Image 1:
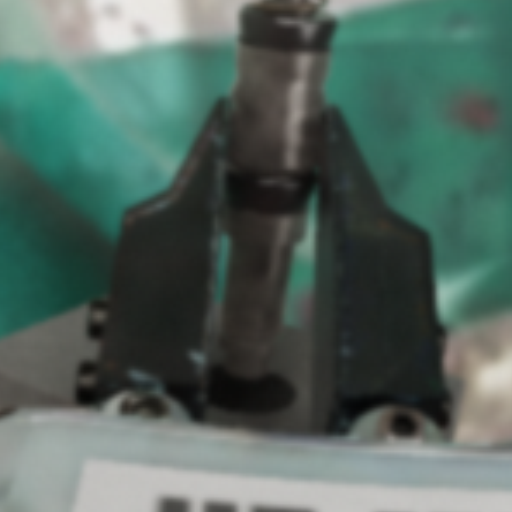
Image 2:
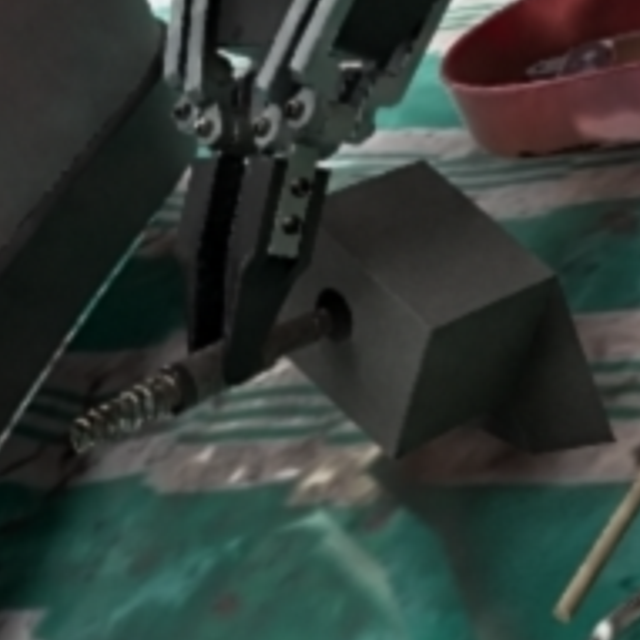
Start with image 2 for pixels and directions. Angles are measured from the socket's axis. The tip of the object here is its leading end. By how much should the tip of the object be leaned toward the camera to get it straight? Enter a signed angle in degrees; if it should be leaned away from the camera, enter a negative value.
2°
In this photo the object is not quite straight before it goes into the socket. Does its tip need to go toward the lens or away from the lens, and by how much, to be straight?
Toward the lens, 2°
